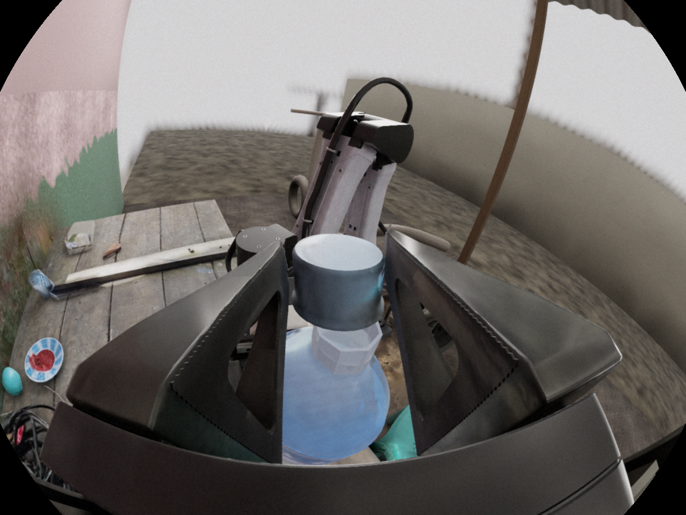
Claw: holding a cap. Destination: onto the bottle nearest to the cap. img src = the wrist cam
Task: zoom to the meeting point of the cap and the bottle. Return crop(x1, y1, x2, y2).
crop(210, 170, 410, 370)
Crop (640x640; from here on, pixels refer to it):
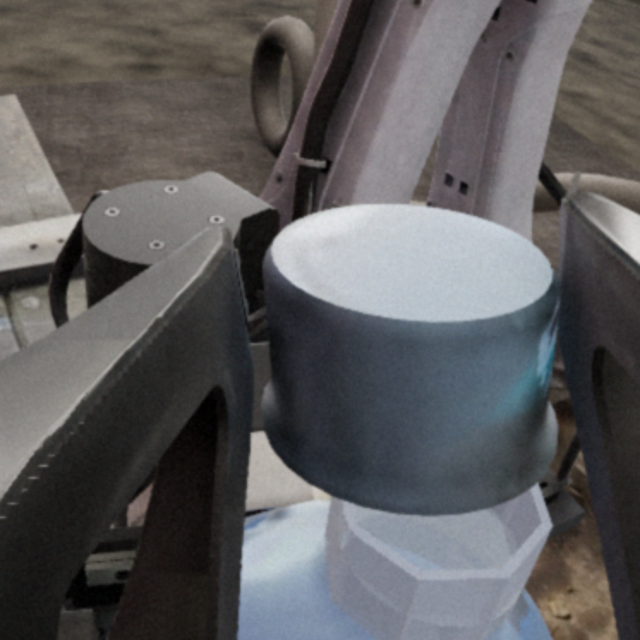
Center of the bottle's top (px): (447, 494)
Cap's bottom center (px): (409, 419)
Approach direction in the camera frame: [-0.20, 0.82, 0.53]

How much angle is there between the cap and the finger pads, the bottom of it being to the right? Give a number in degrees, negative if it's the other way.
-7

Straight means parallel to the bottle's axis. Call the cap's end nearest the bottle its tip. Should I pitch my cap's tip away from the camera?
Yes.

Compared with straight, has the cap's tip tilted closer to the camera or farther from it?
Closer to the camera.
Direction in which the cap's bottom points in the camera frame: [-0.08, 0.89, 0.44]
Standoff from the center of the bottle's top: 12.7 mm

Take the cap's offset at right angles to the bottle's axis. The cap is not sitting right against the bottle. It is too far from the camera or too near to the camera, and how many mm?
Too near to the camera, by 2.5 mm.

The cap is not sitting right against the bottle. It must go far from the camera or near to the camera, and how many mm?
Far from the camera, by 2.5 mm.
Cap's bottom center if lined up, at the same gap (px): (471, 422)
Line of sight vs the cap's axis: 54 degrees

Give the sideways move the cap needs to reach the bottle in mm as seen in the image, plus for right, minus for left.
+7.0 mm
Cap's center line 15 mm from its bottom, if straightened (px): (436, 315)

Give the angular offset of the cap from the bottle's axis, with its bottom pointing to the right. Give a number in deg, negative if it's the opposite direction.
8

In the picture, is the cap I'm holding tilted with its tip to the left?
No
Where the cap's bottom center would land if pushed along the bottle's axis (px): (390, 492)
